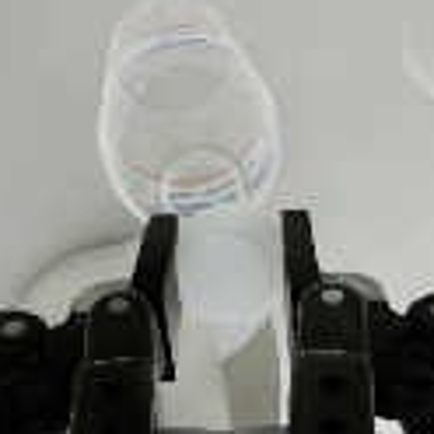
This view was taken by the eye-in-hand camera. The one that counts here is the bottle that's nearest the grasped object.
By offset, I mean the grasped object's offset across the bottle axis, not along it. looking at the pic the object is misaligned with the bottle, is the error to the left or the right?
to the right

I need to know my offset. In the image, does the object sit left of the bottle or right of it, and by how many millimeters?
Right of it, 3 mm

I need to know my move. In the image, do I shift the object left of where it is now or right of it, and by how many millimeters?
Left of it, 3 mm

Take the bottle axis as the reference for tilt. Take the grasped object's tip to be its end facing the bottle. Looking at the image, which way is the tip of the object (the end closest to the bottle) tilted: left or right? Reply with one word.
right

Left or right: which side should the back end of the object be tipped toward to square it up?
Right

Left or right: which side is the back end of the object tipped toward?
Left

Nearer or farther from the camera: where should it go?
nearer

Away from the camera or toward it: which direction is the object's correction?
Toward the camera.

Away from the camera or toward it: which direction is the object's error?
Away from the camera.
